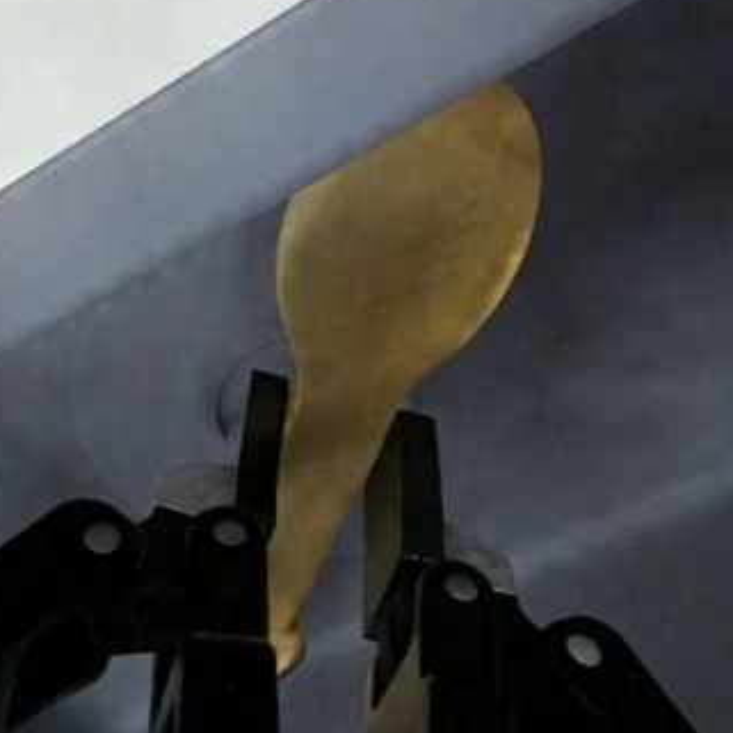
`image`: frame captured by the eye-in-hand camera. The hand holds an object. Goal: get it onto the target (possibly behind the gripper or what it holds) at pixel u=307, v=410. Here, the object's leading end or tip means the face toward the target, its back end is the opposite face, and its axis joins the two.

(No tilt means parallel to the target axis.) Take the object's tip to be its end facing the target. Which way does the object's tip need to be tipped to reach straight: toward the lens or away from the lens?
Away from the lens, by 7.3°.

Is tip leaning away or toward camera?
toward

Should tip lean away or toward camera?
away

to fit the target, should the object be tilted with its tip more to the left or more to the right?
right

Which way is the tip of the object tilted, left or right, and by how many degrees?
Left, 5.8 degrees

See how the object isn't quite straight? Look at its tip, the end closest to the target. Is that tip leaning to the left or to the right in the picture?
Left
